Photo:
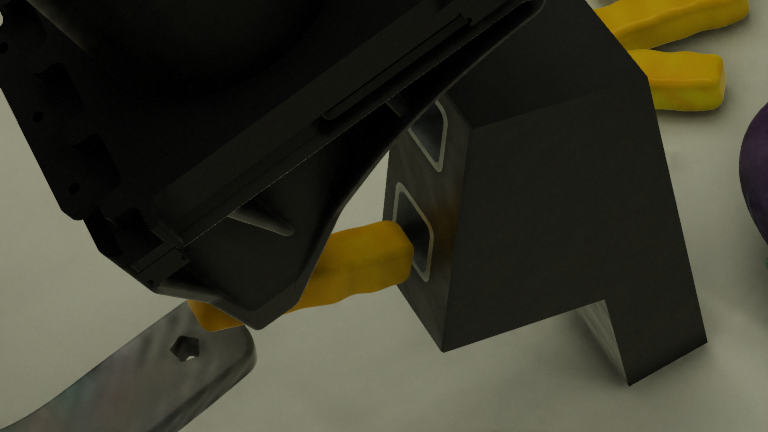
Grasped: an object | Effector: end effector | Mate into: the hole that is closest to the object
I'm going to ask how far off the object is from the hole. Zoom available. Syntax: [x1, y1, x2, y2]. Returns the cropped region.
[270, 150, 490, 370]
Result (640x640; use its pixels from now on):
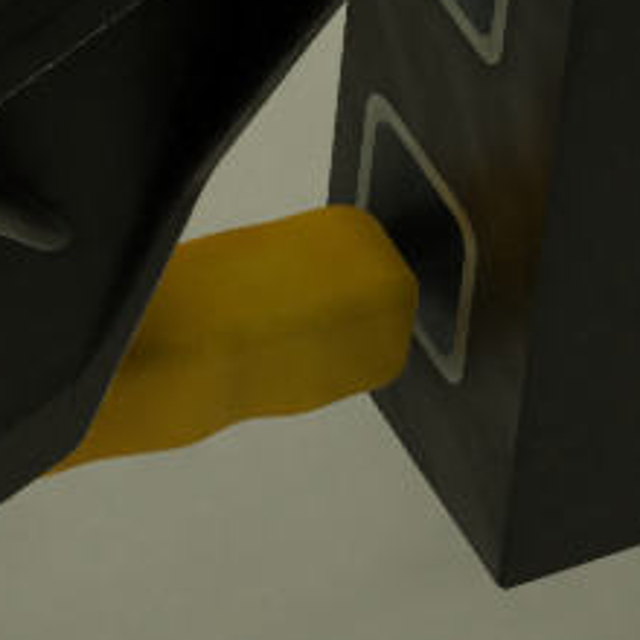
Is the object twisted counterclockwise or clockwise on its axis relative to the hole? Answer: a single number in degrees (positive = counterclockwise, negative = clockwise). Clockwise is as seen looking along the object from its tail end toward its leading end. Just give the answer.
1
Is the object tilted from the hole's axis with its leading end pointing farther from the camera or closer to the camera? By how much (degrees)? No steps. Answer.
farther, 3°
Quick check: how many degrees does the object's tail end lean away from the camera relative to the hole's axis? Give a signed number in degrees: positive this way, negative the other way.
-3
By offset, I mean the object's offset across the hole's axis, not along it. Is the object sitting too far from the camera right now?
Yes
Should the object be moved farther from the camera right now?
No
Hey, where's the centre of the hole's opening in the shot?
[414, 238]
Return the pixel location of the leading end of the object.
[393, 289]
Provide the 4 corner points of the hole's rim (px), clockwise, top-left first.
[377, 104], [467, 234], [451, 370], [363, 241]
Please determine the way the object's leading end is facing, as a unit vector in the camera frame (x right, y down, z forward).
[0.89, -0.21, 0.41]
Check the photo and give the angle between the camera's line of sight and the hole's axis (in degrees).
68°
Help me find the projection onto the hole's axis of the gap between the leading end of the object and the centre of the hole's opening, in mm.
2.1 mm
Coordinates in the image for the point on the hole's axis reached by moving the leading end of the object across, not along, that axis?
[391, 245]
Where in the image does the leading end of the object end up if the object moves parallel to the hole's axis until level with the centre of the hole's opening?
[416, 282]
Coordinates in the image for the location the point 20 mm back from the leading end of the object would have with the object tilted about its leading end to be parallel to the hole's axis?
[167, 360]
